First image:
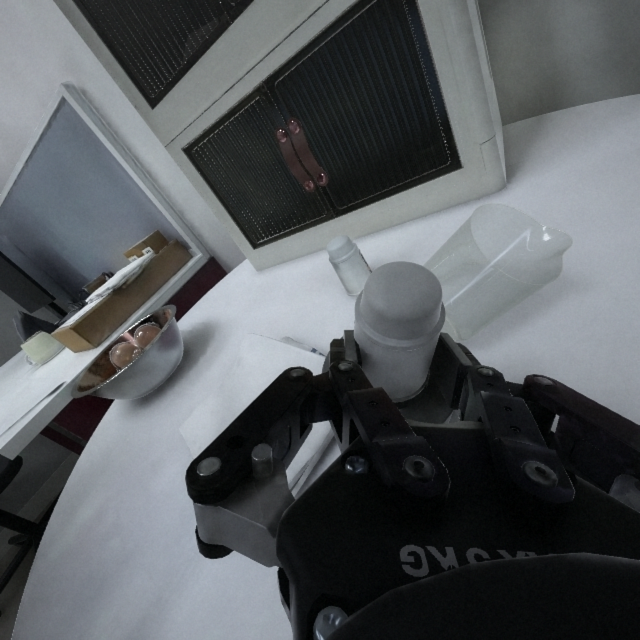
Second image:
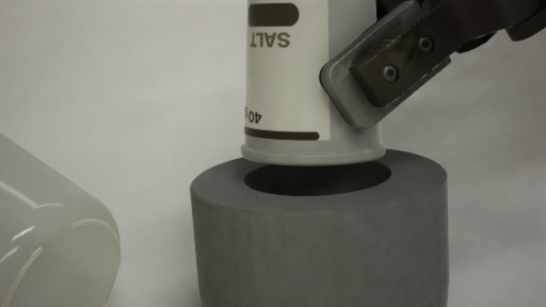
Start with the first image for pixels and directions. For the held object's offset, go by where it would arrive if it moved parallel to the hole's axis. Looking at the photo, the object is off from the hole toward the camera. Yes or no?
No
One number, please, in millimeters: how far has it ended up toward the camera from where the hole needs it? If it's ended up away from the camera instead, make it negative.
-1 mm
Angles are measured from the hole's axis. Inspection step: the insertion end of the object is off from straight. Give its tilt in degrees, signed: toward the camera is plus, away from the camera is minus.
-5°
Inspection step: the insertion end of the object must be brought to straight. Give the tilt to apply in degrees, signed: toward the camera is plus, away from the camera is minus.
5°
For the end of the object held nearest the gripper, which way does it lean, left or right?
right
